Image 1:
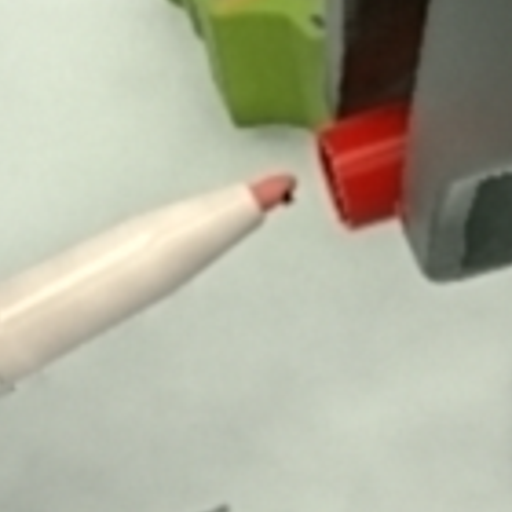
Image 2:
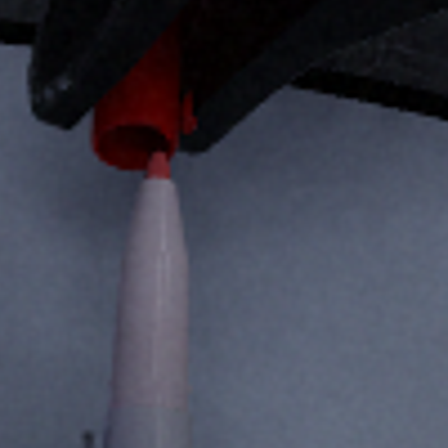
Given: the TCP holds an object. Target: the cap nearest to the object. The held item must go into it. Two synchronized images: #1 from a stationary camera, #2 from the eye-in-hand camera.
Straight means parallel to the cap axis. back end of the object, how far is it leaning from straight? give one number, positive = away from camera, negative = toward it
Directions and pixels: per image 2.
+14°
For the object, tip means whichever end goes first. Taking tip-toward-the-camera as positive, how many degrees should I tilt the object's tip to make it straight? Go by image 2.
-14 degrees
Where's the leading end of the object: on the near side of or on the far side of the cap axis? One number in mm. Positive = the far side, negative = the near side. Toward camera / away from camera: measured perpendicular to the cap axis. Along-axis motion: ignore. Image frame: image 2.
-3.7
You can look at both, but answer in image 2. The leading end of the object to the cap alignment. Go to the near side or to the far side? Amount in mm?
3.7 mm to the far side
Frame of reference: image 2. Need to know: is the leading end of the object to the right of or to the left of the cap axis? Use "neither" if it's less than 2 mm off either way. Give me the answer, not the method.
Right
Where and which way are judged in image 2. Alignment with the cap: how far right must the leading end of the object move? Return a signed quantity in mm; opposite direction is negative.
-3.0
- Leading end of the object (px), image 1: (296, 180)
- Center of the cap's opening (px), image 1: (331, 181)
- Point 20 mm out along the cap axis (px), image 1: (133, 242)
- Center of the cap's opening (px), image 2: (134, 146)
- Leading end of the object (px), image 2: (159, 152)
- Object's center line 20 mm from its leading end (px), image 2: (153, 308)
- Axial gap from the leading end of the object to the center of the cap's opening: 3.8 mm
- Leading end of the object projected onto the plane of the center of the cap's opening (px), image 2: (159, 128)
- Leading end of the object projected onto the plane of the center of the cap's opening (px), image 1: (335, 168)
